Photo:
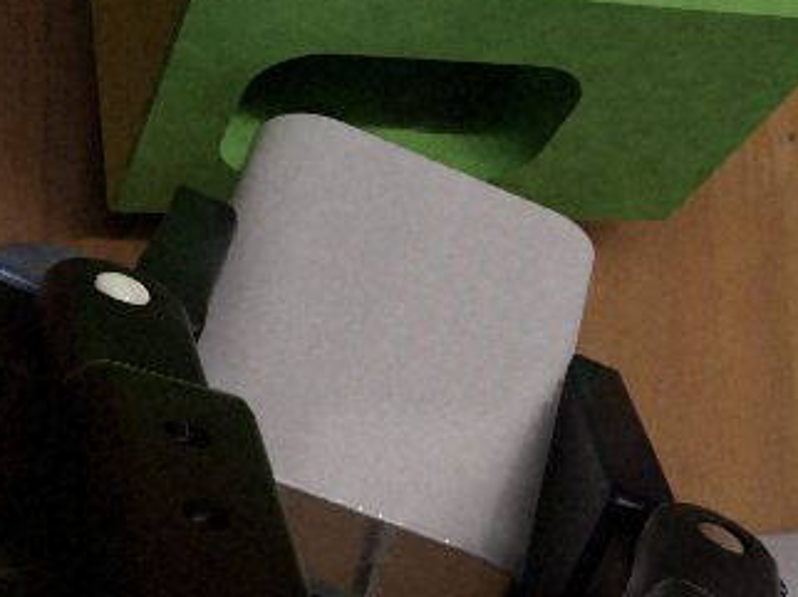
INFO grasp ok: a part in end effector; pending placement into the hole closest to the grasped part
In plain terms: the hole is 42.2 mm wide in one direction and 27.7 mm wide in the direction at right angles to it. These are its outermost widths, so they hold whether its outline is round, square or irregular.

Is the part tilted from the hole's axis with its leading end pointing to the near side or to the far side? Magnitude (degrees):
far side, 10°
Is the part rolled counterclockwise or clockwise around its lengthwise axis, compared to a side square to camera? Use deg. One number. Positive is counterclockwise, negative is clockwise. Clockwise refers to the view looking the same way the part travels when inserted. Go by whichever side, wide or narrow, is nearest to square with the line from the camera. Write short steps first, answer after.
Across its leading end, its midline runs from [244, 154] to [569, 289]
Square to the camera, that would run from [239, 172] to [579, 273]
So it's rolled about 11° clockwise
Answer: -11
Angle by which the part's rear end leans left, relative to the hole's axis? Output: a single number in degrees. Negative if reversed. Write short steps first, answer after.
Leading end at [410, 223]
30 mm back along its center line: [342, 450]
If it were straight, that would be at [454, 467]
The difference has a component of 106.1 px left
At about 9.37 px/mm, that's 106.1 / 9.37 = 11.3 mm
Its rear end leans asin(11.3 / 30) = 22° that way, so its leading end points right
Answer: 22
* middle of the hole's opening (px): [402, 123]
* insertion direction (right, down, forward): [-0.18, -0.87, 0.45]
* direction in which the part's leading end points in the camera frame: [0.22, -0.79, 0.57]
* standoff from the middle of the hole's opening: 13.9 mm
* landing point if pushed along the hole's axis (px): [391, 121]
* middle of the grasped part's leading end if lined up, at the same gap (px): [421, 224]
